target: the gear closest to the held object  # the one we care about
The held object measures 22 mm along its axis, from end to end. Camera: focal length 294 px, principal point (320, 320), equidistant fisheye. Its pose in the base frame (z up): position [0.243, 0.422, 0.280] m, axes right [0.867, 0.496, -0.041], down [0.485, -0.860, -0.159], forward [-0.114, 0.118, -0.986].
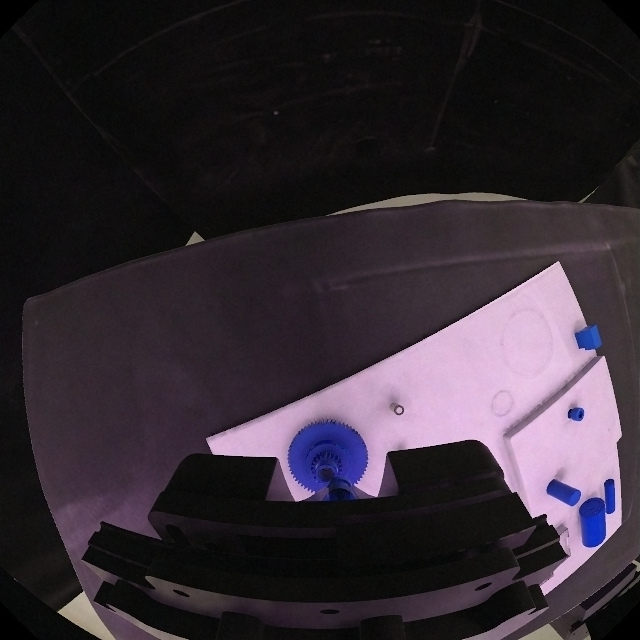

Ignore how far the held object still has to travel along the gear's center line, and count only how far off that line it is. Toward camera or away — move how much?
1.8 mm away from the camera.
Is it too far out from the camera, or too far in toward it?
Too far in toward the camera, 1.8 mm.
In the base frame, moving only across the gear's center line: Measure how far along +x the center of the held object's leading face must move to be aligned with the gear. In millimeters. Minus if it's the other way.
-6.1
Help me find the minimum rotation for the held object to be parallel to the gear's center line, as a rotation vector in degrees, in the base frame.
[-3, -1, 0]
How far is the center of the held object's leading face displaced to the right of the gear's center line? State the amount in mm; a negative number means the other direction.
+8.1
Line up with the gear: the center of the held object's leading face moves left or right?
left
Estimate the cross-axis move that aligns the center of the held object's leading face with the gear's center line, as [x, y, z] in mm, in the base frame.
[-6.1, -5.6, 0.0]
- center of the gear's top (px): (326, 474)
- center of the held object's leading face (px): (339, 487)
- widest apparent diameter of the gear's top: 23 px
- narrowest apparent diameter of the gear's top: 21 px
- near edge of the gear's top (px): (326, 463)
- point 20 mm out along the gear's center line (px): (325, 485)
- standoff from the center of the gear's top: 26.0 mm
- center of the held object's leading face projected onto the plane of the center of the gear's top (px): (338, 472)
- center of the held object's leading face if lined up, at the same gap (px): (325, 489)
